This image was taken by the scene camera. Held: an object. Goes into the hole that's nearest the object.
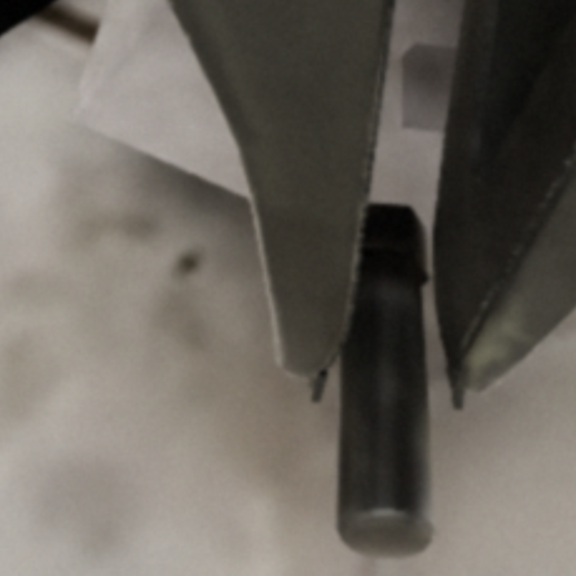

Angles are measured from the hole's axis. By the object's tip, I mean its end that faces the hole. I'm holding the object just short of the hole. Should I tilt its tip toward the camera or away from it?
Toward the camera.
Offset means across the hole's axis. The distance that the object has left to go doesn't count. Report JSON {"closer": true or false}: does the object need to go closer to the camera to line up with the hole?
{"closer": true}
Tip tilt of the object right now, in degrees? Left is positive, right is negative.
+2°
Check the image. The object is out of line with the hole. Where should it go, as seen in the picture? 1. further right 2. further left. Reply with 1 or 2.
1
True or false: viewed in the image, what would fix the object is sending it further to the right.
True
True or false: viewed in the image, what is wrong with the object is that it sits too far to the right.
False
